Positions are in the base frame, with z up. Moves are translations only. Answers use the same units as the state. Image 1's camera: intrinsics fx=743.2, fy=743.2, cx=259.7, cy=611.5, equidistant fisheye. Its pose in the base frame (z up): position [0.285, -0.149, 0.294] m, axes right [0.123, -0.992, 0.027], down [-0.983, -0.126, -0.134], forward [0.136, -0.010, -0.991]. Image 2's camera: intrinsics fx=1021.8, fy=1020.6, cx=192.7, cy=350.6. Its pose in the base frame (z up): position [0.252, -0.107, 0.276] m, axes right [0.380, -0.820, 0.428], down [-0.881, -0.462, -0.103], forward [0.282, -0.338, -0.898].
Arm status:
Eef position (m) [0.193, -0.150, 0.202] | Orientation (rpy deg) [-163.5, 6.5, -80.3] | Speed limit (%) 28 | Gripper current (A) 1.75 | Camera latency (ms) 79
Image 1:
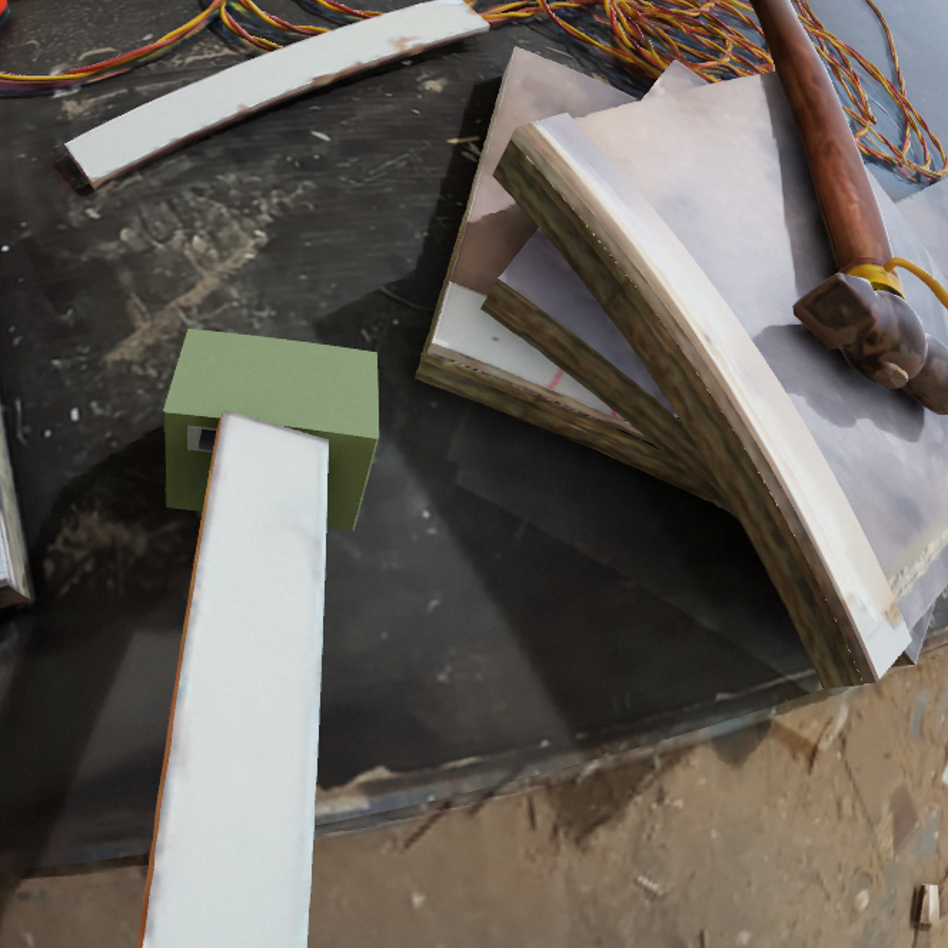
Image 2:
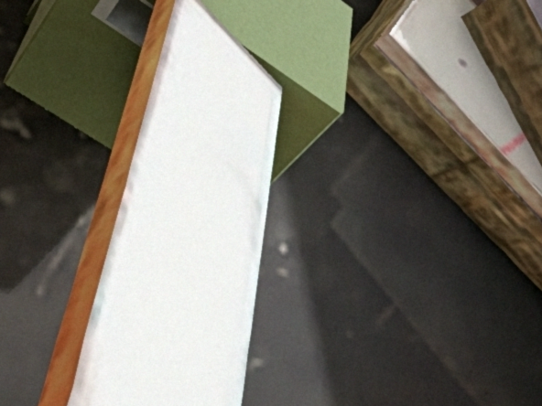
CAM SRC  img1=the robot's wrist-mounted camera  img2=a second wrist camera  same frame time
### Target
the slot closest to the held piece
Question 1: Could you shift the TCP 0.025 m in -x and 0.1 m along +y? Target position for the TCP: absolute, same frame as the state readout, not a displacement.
[0.168, -0.050, 0.202]
